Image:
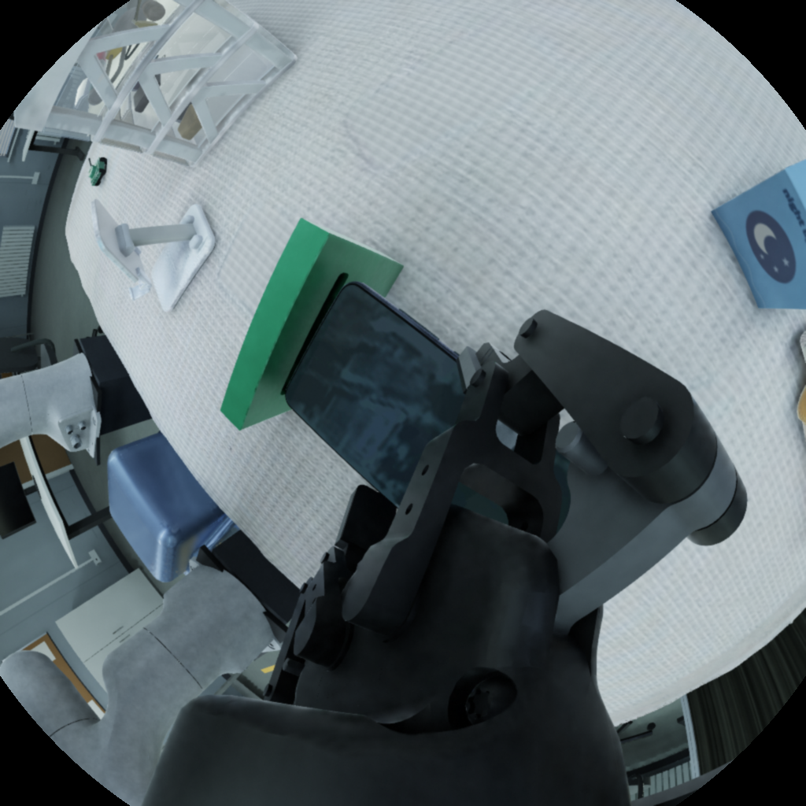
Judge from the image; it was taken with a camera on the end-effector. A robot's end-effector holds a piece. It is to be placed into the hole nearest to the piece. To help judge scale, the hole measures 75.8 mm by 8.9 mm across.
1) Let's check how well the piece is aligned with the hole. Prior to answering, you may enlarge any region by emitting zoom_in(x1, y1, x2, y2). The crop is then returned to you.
zoom_in(200, 200, 500, 500)
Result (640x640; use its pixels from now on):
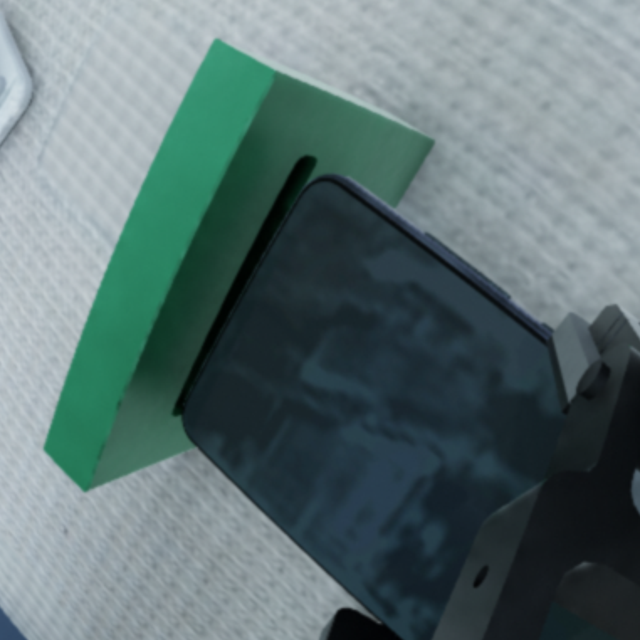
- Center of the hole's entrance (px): (237, 293)
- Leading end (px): (242, 299)
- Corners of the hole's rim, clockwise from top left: (300, 153), (319, 158), (189, 412), (168, 419)
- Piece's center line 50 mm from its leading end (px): (401, 439)
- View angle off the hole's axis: 63°
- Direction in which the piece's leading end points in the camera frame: [-0.75, -0.64, 0.18]
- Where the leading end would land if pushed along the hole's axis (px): (226, 286)

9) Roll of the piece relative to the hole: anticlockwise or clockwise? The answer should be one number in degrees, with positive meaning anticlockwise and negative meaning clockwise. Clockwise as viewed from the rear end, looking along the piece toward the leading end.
0

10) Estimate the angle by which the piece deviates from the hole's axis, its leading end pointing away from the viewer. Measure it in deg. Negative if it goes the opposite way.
2

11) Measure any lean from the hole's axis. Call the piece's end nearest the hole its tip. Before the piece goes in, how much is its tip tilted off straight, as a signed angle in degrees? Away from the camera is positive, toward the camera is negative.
+2°

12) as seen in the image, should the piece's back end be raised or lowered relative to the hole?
it should be raised.

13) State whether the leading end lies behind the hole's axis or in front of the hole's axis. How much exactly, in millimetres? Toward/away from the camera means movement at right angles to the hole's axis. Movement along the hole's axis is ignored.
In front, 7.0 mm
